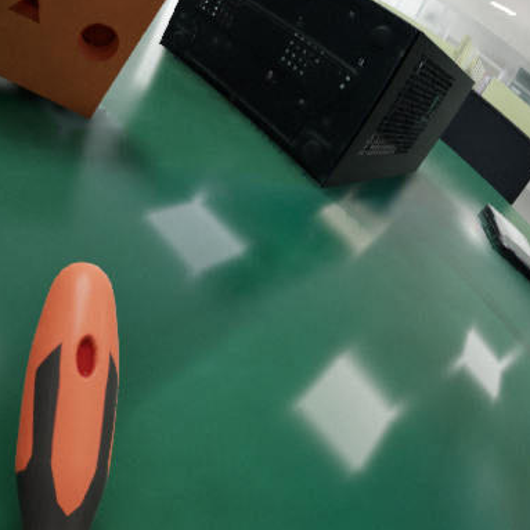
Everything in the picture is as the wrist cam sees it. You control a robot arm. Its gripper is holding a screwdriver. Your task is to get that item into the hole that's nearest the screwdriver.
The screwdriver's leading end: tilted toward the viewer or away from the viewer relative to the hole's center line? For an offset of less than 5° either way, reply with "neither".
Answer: toward

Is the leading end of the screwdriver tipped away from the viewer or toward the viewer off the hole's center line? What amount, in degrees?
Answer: 17° toward

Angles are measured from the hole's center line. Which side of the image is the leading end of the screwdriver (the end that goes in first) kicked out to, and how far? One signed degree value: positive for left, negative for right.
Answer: -4°

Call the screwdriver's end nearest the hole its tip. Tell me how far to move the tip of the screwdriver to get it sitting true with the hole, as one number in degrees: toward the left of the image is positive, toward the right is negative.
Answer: 4°

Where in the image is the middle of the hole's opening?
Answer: x=98, y=42

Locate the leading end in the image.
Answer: x=85, y=265

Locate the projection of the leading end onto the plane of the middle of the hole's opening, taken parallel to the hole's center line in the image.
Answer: x=94, y=42
